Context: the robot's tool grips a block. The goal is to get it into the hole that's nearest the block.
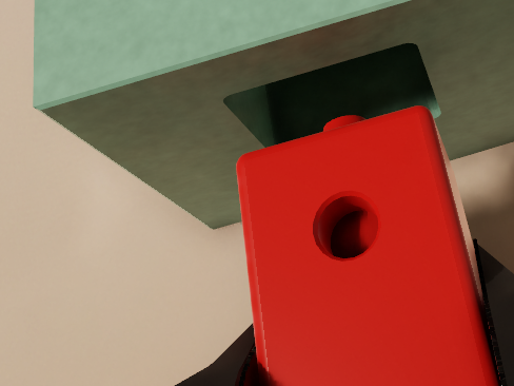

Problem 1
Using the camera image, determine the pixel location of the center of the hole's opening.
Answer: (340, 108)

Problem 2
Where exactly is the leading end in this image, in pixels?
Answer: (344, 121)

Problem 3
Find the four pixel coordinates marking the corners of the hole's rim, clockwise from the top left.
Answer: (219, 98), (415, 40), (442, 116), (280, 163)

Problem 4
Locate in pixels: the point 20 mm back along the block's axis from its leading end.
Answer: (363, 221)

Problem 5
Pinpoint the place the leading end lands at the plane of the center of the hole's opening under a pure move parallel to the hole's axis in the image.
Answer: (340, 102)

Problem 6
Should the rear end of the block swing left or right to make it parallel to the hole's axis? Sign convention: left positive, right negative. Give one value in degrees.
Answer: -0.8

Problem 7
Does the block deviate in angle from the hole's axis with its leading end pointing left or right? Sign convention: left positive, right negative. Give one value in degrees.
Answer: -0.8

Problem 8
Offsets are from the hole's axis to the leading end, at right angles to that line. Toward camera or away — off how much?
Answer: 2.4 mm toward the camera.
